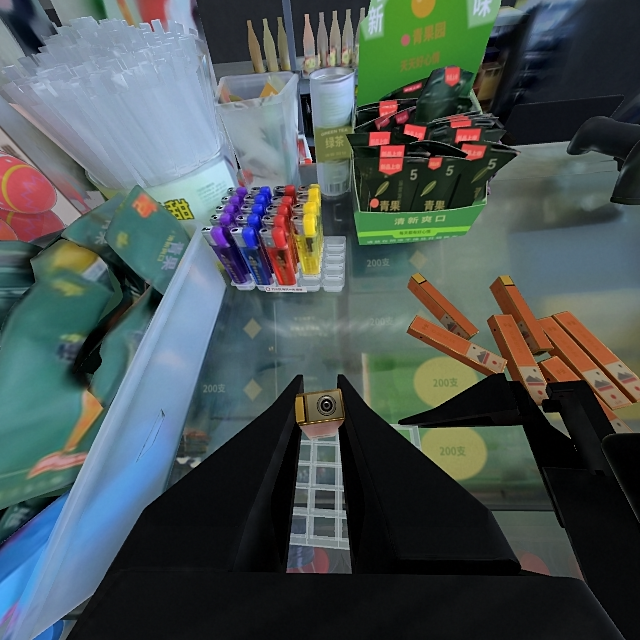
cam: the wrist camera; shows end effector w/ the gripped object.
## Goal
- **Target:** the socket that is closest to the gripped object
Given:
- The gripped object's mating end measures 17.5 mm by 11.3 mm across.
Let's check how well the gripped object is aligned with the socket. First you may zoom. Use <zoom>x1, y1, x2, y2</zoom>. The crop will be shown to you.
<zoom>270, 370, 370, 470</zoom>
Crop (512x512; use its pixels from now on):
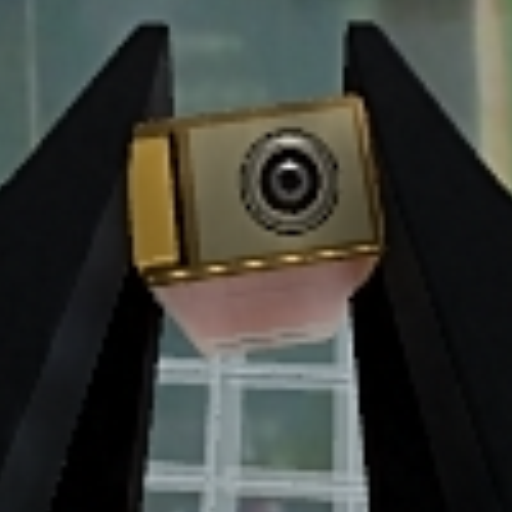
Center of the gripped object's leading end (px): x=262, y=301
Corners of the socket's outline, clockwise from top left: x=226, y=268, x=347, y=271, x=348, y=369, x=222, y=365
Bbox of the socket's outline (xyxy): [222, 268, 348, 369]
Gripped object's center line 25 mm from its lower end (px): x=261, y=278
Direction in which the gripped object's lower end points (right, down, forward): [0.01, 0.52, 0.86]
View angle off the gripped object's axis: 5°

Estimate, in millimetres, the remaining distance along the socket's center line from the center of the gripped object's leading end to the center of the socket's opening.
Unclear from nearly end-on: about 11 to 31 mm. A side view would settle it.
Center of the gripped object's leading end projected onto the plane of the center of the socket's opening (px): x=272, y=316

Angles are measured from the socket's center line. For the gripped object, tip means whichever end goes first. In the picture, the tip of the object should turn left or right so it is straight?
right

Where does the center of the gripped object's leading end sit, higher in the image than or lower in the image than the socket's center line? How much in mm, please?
0 mm

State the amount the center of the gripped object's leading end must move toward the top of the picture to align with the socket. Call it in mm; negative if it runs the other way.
0

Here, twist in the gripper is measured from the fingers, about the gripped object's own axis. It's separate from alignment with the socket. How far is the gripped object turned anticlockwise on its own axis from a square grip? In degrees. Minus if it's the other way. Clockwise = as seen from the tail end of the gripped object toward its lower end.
8

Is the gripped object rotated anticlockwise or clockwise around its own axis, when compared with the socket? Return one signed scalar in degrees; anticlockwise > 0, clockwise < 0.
9

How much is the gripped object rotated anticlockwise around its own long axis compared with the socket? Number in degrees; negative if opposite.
9

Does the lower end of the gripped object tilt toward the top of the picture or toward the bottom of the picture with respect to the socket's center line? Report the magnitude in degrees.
0°
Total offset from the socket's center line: 2 mm
